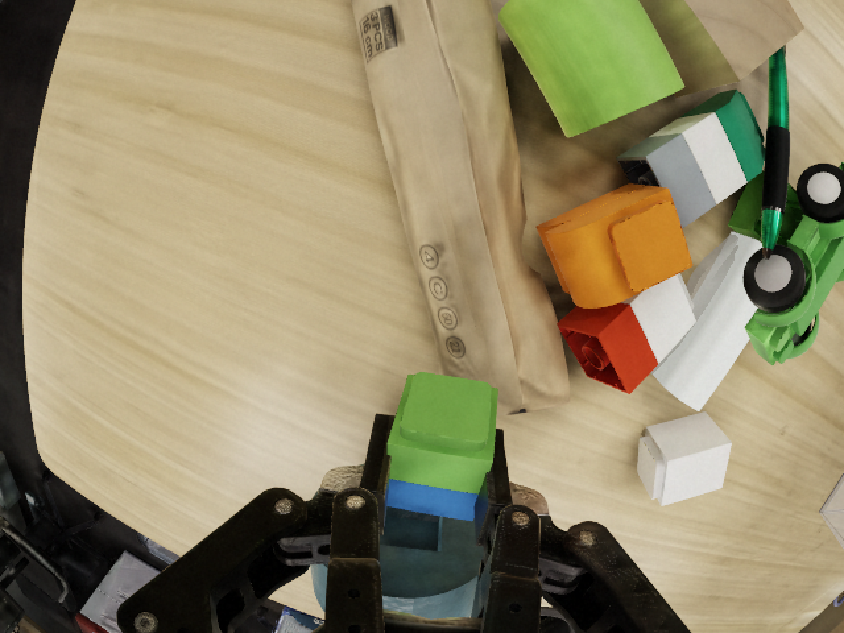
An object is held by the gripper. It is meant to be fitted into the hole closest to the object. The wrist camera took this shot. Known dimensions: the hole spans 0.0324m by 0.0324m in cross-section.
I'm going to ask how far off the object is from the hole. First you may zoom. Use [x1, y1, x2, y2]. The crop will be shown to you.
[310, 303, 640, 633]
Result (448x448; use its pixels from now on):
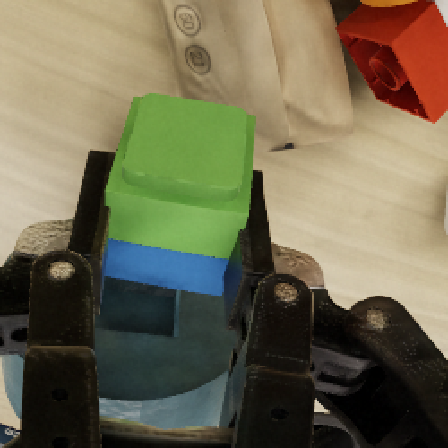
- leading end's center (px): [172, 239]
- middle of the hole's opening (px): [126, 291]
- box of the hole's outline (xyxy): [64, 250, 181, 337]
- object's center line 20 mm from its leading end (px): [179, 197]
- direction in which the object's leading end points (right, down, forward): [-0.06, 0.82, 0.58]
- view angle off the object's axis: 33°
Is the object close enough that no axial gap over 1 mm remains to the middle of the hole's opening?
no
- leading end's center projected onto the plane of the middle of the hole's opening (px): [163, 294]
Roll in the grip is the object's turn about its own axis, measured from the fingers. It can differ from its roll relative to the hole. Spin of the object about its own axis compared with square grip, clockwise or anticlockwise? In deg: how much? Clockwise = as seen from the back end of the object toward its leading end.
5° clockwise
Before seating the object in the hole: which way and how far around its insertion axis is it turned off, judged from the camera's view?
clockwise 5°
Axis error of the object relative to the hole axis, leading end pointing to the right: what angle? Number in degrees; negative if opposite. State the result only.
0
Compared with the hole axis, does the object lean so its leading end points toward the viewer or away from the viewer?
away
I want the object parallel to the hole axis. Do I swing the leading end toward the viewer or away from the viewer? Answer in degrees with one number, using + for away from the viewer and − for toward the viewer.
-16
